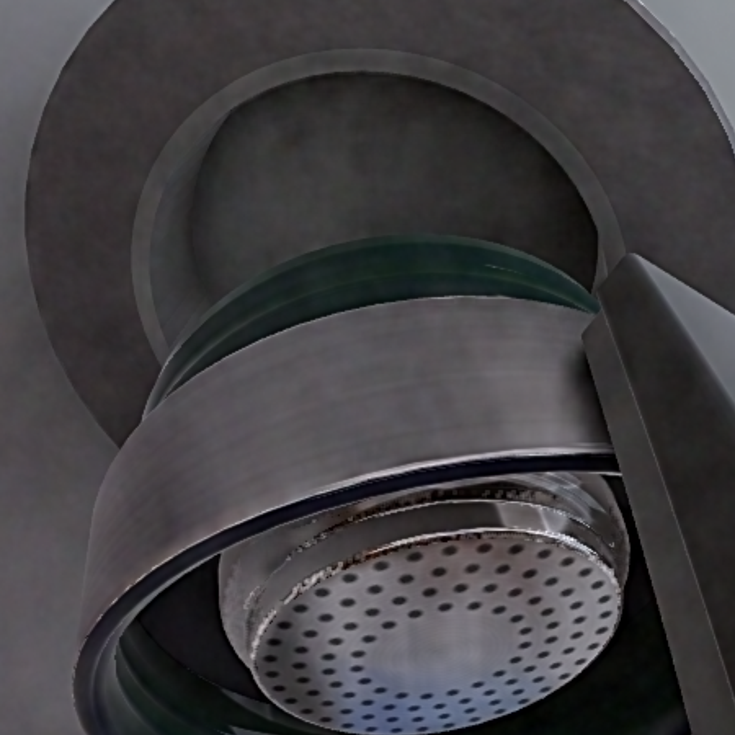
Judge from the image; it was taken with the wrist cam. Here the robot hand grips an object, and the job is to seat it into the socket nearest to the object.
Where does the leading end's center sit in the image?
(395, 444)

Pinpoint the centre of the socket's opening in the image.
(370, 304)

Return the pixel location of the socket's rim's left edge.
(150, 239)

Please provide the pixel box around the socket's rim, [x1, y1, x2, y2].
[149, 71, 608, 487]

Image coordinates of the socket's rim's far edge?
(325, 477)

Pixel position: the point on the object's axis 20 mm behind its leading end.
(424, 574)

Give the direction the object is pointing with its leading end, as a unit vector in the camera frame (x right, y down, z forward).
[-0.17, -0.47, 0.87]

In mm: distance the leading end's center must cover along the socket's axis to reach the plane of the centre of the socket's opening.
15 mm

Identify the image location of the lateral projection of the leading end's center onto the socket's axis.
(349, 364)

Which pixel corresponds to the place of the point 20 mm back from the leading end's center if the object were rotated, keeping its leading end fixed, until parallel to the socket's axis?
(369, 559)

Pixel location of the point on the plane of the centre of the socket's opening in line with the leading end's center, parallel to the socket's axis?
(410, 379)

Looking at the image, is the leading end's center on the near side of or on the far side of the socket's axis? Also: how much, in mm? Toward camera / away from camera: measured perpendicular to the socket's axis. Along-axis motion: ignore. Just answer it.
Far side, 10 mm

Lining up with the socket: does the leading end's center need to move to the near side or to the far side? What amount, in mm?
Near side, 10 mm

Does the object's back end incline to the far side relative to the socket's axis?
Yes

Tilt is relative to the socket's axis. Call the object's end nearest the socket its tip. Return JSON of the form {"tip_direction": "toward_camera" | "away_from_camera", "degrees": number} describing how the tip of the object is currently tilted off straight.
{"tip_direction": "toward_camera", "degrees": 3}

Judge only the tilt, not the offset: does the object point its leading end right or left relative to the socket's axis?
Left

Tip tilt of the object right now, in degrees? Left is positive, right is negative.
+17°
